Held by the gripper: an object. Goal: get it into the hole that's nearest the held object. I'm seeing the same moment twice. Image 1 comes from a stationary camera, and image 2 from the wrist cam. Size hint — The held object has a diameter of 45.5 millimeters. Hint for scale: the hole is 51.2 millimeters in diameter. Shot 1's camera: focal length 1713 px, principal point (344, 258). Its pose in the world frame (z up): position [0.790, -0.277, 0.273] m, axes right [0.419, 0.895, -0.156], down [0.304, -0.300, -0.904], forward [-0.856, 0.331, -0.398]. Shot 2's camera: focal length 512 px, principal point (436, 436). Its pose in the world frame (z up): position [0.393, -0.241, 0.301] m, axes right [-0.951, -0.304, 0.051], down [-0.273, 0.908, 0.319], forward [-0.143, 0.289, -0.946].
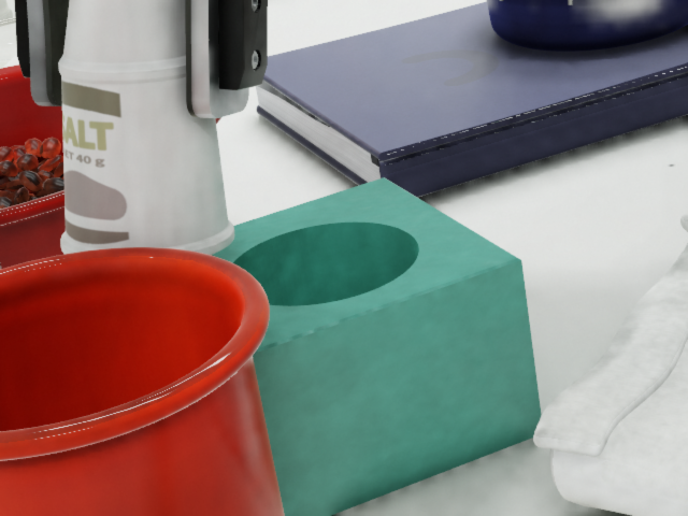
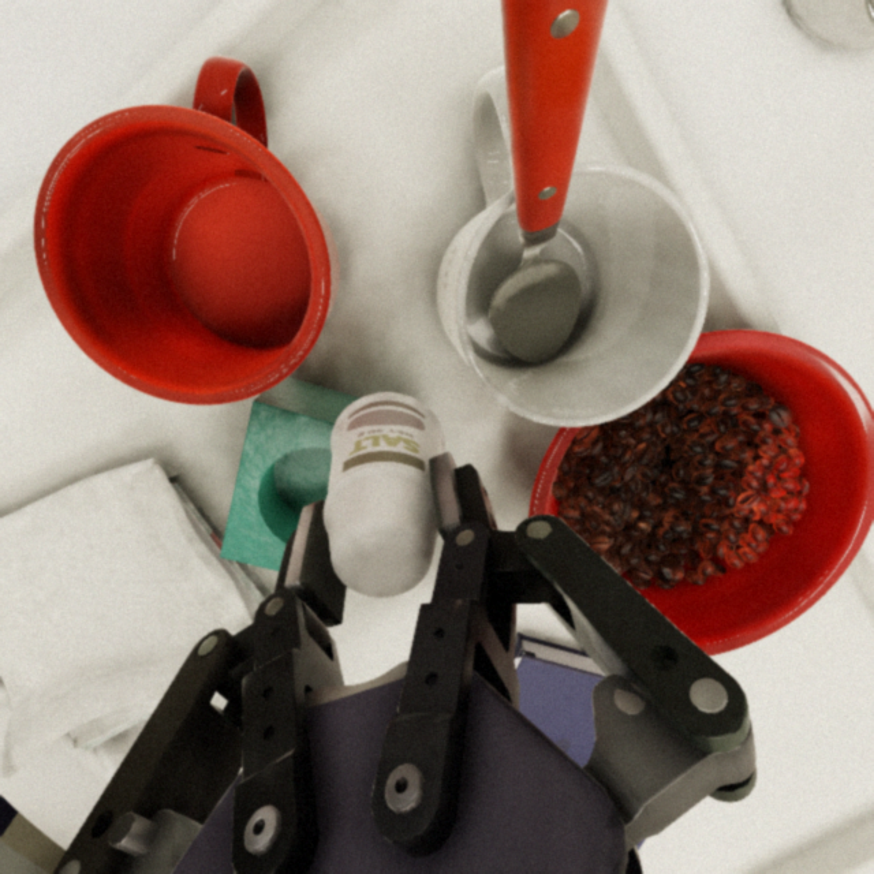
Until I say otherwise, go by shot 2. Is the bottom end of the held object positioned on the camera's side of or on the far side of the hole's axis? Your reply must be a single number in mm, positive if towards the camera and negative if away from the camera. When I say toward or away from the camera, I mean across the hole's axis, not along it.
38.8
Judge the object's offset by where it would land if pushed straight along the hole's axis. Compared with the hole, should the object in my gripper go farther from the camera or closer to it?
It should go farther from the camera.
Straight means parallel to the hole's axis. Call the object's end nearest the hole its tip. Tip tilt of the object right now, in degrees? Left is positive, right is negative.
+3°
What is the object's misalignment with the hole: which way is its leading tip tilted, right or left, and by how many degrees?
Left, 3 degrees
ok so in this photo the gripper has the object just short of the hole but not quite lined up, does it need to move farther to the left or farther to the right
farther to the left
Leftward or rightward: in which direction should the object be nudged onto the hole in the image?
Leftward
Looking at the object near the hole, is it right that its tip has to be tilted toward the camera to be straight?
No
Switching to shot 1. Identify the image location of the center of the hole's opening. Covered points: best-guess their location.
(322, 262)
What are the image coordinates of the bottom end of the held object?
(148, 242)
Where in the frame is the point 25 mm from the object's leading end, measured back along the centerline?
(141, 149)
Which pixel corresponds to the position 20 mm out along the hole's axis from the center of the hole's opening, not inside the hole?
(309, 192)
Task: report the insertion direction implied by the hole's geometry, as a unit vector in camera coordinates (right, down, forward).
[0.16, 0.90, 0.40]
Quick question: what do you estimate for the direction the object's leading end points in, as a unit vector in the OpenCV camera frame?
[0.04, 0.96, 0.29]
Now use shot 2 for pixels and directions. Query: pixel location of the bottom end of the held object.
(388, 443)
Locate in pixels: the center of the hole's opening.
(317, 501)
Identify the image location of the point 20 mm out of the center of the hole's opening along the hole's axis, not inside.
(308, 523)
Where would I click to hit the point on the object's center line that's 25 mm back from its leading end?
(386, 477)
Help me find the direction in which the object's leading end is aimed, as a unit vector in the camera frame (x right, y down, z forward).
[-0.06, -0.47, 0.88]
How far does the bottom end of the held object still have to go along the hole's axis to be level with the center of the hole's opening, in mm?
11.4 mm
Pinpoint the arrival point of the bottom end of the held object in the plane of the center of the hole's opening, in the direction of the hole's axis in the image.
(389, 434)
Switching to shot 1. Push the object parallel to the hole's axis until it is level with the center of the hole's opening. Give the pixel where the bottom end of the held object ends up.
(157, 281)
